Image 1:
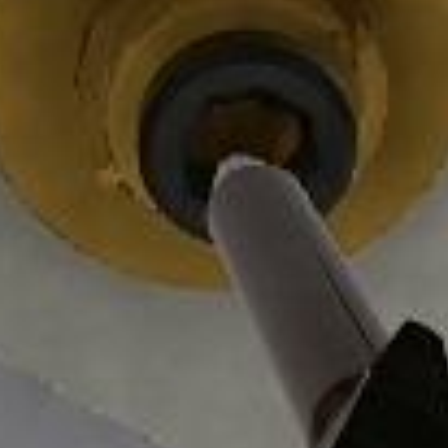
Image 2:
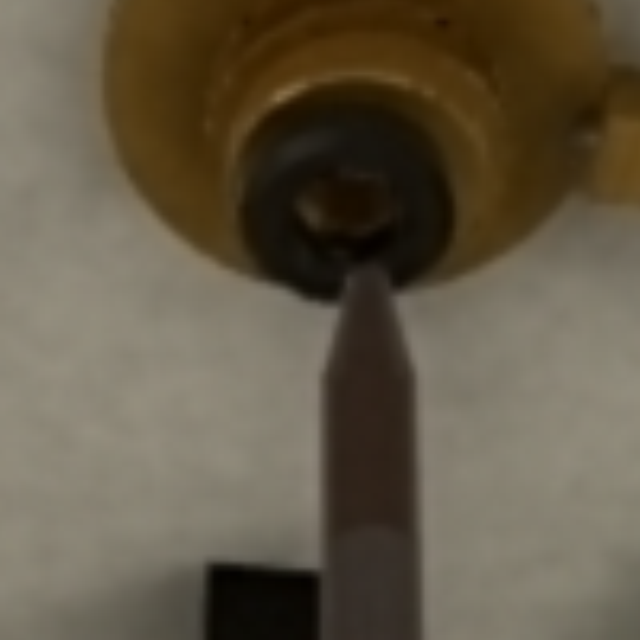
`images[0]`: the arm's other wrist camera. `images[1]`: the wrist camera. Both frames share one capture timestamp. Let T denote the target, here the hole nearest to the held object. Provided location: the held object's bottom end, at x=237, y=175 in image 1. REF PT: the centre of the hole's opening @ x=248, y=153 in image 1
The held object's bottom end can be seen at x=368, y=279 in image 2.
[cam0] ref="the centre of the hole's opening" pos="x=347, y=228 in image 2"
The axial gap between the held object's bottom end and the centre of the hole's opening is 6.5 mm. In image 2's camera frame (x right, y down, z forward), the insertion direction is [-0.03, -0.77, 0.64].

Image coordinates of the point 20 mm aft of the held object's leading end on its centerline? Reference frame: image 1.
x=276, y=248
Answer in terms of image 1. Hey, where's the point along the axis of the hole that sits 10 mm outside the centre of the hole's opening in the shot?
x=257, y=202
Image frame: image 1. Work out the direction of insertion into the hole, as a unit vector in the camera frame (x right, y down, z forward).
[-0.09, -0.40, 0.91]
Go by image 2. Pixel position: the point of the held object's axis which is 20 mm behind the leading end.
x=370, y=471
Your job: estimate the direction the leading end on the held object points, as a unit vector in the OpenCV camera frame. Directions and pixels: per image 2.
[-0.01, -0.86, 0.52]
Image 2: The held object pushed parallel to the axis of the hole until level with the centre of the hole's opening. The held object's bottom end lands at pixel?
x=366, y=230
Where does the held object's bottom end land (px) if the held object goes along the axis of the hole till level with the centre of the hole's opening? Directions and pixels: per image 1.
x=232, y=143
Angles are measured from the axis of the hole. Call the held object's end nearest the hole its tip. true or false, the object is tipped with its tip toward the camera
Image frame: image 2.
true
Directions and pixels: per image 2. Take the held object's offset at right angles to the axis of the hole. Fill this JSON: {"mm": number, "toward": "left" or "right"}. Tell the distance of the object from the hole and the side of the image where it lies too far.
{"mm": 1.5, "toward": "right"}
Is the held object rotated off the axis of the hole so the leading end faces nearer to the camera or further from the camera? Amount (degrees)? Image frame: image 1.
7 degrees further
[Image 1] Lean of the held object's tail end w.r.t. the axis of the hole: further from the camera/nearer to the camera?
nearer
